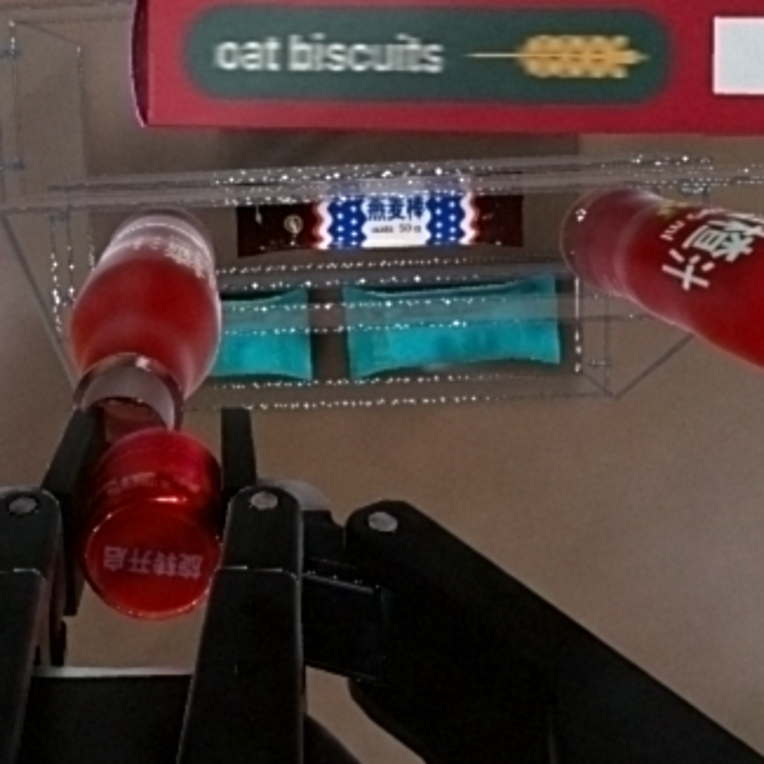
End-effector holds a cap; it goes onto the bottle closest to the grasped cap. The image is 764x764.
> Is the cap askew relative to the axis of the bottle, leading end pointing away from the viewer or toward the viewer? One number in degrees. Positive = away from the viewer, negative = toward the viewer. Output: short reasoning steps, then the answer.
Leading end at (158, 488)
10 mm back along its center line: (156, 524)
If it were straight, that would be at (155, 519)
The difference has a component of 4.8 px away from the viewer
At about 4.94 px/mm, that's 4.8 / 4.94 = 1.0 mm
Its rear end leans asin(1.0 / 10) = 6° that way, so its leading end points toward the viewer
Answer: -6
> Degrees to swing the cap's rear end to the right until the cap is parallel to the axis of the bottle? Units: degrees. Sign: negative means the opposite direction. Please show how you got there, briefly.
Leading end at (158, 488)
10 mm back along its center line: (156, 524)
If it were straight, that would be at (155, 519)
The difference has a component of 1.2 px to the right
At about 5.17 px/mm, that's 1.2 / 5.17 = 0.2 mm
Its rear end leans asin(0.2 / 10) = 1° that way, so its leading end points to the left
Answer: -1
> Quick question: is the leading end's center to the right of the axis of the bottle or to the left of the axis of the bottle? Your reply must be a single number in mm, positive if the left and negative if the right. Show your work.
Leading end at (158, 488), bottle at (120, 445)
Gap along the axis ≈ 14.6 mm
Pushed straight on, it lands at (162, 450)
Its miss has a component of 43.2 px to the right
Scale that way ≈ 4.33 px/mm
Offset = 43.2 / 4.33 = 10.0 mm
Answer: -10.0
